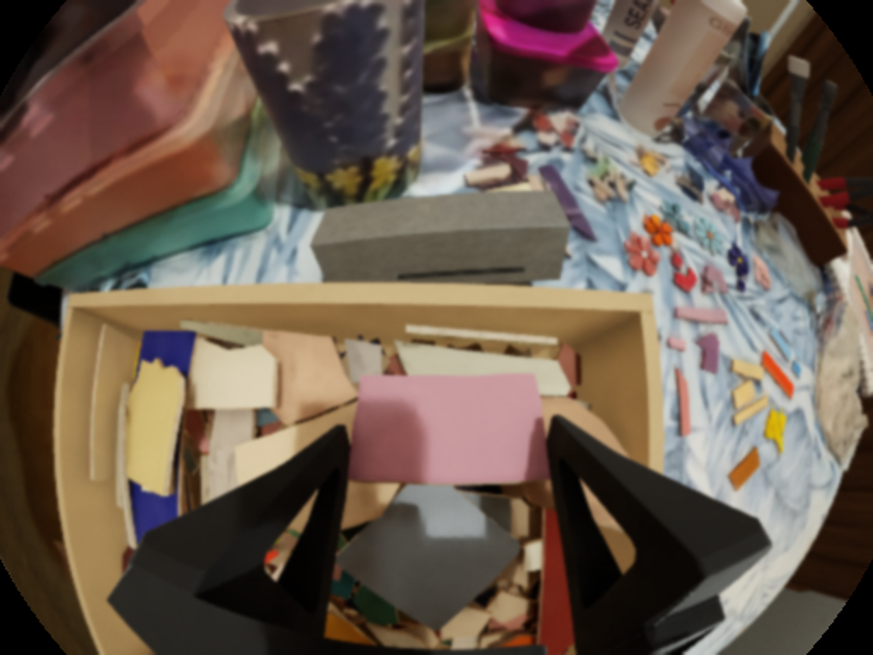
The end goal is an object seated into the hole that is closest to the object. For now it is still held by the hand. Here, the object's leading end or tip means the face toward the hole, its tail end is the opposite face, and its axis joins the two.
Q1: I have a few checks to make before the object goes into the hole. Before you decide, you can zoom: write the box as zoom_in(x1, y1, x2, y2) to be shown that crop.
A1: zoom_in(220, 140, 660, 580)
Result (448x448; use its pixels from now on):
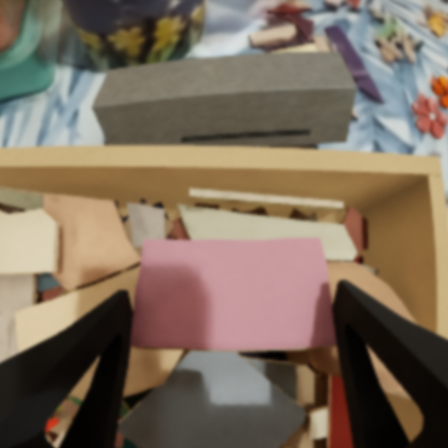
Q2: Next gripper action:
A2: Twist the object 4 deg anticlockwise, as seen from its tail end. Move the object 7 mm to the right and 10 mm away from the viewer. Then push it straight in.
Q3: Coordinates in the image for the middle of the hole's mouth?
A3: [245, 135]
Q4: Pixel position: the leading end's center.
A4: [231, 240]
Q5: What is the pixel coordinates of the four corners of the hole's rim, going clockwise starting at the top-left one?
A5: [179, 137], [311, 129], [310, 134], [180, 142]
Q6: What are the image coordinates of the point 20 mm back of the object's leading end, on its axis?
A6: [232, 289]
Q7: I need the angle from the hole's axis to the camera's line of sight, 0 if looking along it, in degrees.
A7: 42
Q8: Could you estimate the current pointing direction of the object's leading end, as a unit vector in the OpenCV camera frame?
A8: [0.01, -0.79, 0.61]
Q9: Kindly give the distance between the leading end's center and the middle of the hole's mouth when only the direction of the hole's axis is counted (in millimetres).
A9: 69
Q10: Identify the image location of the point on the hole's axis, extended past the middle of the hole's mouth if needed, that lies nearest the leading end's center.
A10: [251, 252]
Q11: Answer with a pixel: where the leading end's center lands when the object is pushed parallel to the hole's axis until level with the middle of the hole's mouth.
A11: [230, 122]
